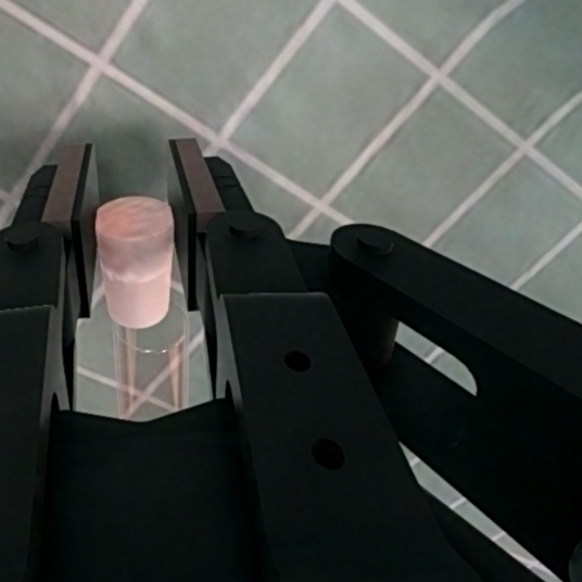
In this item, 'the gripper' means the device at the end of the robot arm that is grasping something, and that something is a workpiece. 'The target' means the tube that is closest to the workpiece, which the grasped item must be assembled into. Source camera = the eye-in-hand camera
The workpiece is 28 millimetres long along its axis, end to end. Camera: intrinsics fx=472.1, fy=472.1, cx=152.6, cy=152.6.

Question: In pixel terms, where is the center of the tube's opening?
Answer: (150, 322)
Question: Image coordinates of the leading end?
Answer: (138, 307)
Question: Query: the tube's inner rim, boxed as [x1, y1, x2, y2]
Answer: [115, 298, 185, 349]
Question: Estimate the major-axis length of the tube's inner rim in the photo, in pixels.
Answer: 70
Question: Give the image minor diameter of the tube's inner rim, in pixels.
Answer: 51
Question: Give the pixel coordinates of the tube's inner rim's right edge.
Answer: (185, 320)
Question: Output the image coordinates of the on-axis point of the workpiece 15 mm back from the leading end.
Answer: (136, 260)
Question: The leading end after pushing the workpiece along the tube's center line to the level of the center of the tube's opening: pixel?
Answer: (138, 314)
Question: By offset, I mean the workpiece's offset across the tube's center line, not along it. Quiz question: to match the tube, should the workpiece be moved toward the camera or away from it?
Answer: Toward it
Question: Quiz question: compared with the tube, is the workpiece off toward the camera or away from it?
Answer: Away from it
